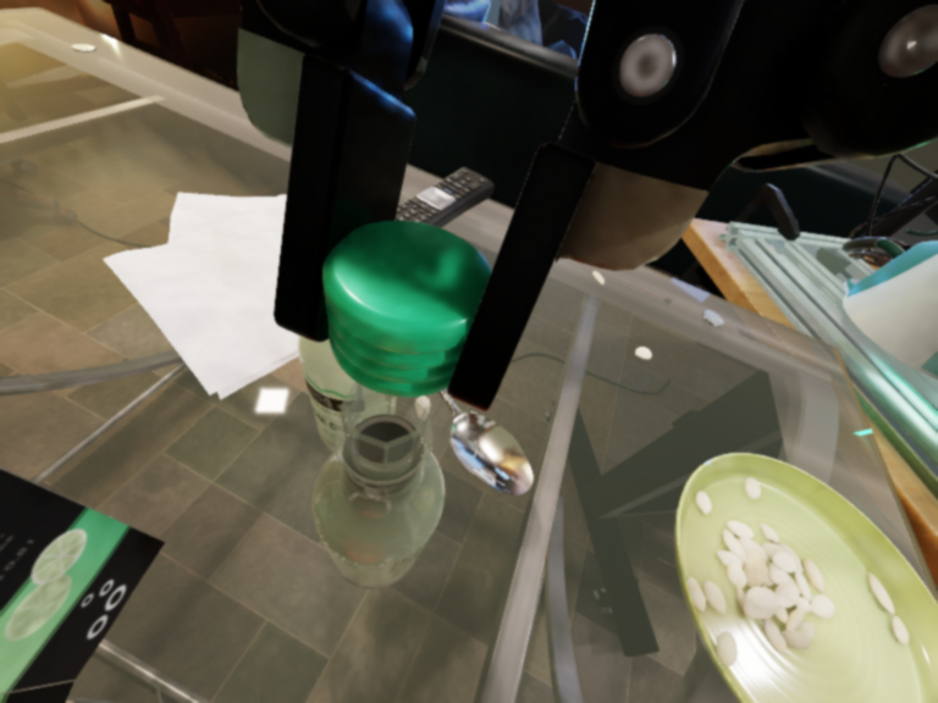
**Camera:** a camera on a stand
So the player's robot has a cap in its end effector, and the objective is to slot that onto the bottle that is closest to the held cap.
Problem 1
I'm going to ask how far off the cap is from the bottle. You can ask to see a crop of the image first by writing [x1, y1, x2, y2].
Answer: [290, 190, 590, 490]
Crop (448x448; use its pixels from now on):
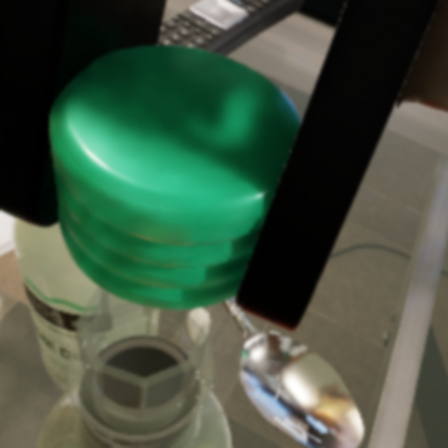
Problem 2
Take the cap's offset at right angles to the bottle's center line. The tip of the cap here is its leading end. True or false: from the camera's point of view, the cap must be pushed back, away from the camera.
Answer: False
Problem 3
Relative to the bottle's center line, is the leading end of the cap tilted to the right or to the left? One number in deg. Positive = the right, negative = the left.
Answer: 0
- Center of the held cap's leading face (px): (173, 222)
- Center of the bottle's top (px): (145, 323)
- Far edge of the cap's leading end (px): (179, 150)
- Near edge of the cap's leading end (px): (166, 314)
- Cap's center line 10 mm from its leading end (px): (181, 163)
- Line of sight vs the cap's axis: 40°
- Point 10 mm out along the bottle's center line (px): (148, 289)
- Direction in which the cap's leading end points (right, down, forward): [-0.21, 0.61, 0.76]
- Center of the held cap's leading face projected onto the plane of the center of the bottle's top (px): (162, 318)
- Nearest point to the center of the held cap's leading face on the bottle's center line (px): (152, 227)
